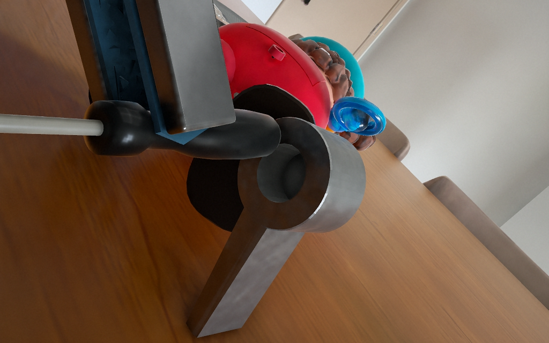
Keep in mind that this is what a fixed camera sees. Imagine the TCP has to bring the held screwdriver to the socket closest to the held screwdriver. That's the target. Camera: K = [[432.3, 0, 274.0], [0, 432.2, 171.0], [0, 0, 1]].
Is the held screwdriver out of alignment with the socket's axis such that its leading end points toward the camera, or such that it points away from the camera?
away
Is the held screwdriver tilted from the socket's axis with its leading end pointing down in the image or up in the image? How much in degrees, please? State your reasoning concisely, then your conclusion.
Leading end at (268,135)
50 mm back along its center line: (155,130)
If it were straight, that would be at (150,94)
The difference has a component of 33.0 px down in the image
At about 4.0 px/mm, that's 33.0 / 4.0 = 8.2 mm
Its tail end leans asin(8.2 / 50) = 9° that way, so its leading end points up in the image
=> up, 9°
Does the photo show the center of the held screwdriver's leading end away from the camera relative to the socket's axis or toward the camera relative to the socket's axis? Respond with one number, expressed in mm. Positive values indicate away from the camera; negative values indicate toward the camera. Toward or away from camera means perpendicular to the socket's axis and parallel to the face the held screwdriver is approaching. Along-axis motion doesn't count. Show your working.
Leading end at (268,135), socket at (280,172)
Gap along the axis ≈ 1.5 mm
Pushed straight in, it lands at (271,136)
Its miss has a component of 19.1 px away from the camera
Scale that way ≈ 2.32 px/mm
Offset = 19.1 / 2.32 = 8.2 mm
=> 8.2
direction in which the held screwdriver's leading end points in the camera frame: [0.55, -0.04, 0.83]
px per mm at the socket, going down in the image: 3.0
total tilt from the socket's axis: 11°
